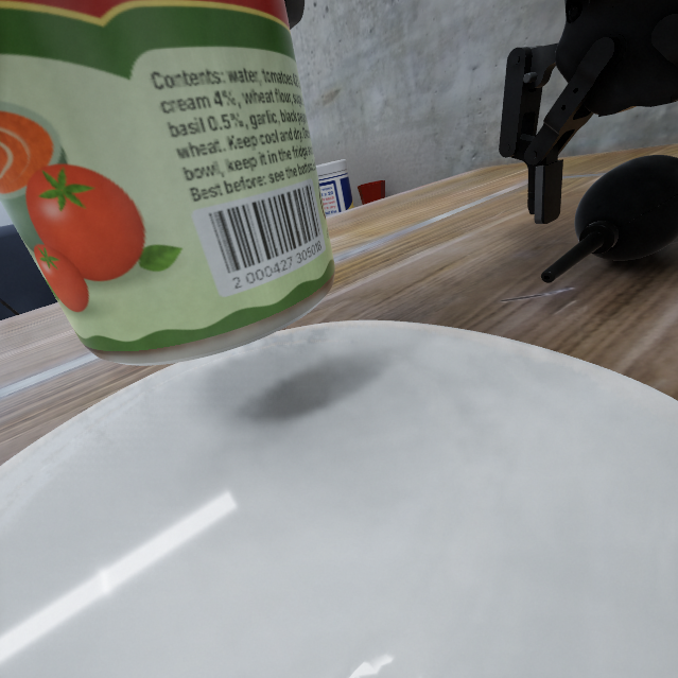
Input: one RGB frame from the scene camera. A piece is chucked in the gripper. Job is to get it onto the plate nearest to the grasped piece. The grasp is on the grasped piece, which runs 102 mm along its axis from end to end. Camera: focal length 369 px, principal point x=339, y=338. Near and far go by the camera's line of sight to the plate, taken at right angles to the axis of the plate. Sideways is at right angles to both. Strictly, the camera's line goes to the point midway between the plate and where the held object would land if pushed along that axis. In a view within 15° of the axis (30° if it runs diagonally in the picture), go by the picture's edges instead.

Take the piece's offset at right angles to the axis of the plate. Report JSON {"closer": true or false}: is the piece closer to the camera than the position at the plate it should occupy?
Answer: {"closer": false}

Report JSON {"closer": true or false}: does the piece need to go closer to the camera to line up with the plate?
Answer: {"closer": true}

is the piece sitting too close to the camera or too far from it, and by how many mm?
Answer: too far from the camera, 22.4 mm

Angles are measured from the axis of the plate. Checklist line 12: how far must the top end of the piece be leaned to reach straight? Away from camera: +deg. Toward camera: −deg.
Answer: 2°

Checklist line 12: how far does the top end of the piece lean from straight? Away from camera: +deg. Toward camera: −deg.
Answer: -2°

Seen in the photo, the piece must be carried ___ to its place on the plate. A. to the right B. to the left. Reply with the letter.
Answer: B

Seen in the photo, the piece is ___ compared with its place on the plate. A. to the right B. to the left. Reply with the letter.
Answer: A

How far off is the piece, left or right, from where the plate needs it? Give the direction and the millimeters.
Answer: 11.2 mm right
